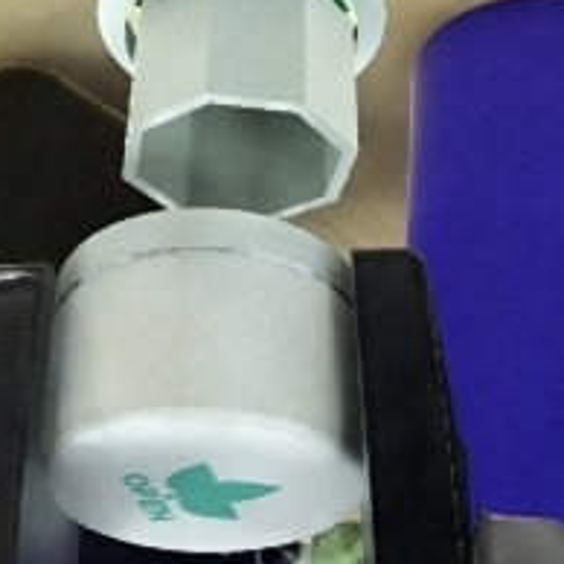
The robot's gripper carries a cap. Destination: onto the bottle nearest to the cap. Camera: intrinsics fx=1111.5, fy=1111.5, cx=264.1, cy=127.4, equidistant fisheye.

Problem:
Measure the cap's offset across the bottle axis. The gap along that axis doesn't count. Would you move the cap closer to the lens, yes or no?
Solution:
Yes
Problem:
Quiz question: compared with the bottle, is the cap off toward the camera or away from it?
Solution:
Away from it
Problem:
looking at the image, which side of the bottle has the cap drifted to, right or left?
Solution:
left
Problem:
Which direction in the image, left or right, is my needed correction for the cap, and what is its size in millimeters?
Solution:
Right, 2.3 mm
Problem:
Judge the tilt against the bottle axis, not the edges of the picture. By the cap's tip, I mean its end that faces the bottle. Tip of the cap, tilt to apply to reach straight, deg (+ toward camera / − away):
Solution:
8°
